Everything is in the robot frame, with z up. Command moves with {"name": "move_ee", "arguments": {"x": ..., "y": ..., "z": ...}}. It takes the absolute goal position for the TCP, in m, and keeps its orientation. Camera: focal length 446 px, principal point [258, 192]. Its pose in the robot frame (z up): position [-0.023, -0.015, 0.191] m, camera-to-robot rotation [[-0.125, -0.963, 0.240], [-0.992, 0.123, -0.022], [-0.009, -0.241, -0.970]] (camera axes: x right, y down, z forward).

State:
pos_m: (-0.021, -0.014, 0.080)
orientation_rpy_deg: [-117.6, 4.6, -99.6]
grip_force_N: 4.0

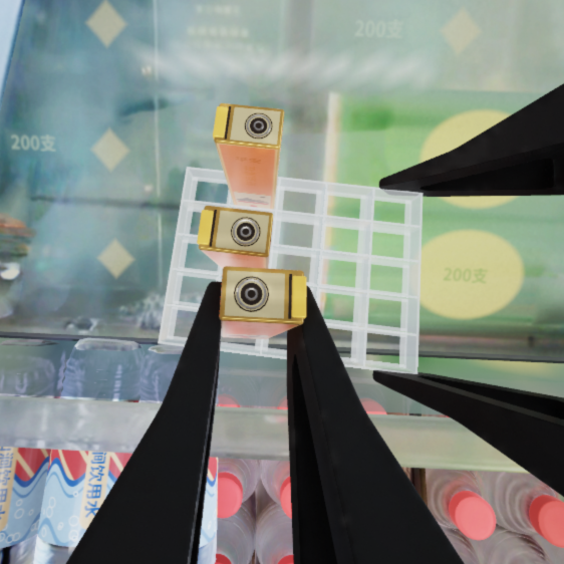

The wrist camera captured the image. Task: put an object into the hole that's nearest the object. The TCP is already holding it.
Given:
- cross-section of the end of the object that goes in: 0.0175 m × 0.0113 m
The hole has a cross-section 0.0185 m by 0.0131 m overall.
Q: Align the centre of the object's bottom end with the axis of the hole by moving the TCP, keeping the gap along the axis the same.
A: {"name": "move_ee", "arguments": {"x": -0.024, "y": -0.011, "z": 0.080}}
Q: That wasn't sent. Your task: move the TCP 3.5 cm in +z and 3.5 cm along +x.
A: {"name": "move_ee", "arguments": {"x": 0.014, "y": -0.014, "z": 0.115}}
